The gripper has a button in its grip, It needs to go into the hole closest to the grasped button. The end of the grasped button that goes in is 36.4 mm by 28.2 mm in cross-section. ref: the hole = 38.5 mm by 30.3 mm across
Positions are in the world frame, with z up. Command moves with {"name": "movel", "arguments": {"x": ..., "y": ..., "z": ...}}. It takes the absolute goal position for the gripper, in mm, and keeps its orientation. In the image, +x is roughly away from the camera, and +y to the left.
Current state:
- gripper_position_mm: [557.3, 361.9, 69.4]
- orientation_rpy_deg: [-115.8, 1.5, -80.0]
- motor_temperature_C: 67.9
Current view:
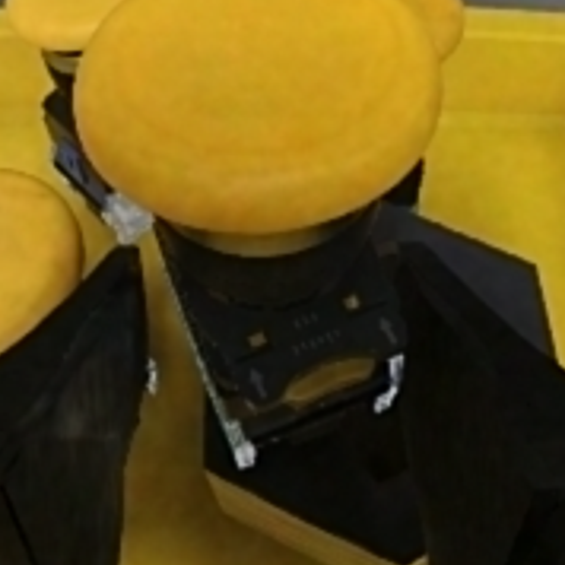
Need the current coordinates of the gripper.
[557.3, 361.9, 69.4]
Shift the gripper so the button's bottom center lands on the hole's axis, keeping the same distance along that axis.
{"name": "movel", "arguments": {"x": 562.2, "y": 342.8, "z": 69.4}}
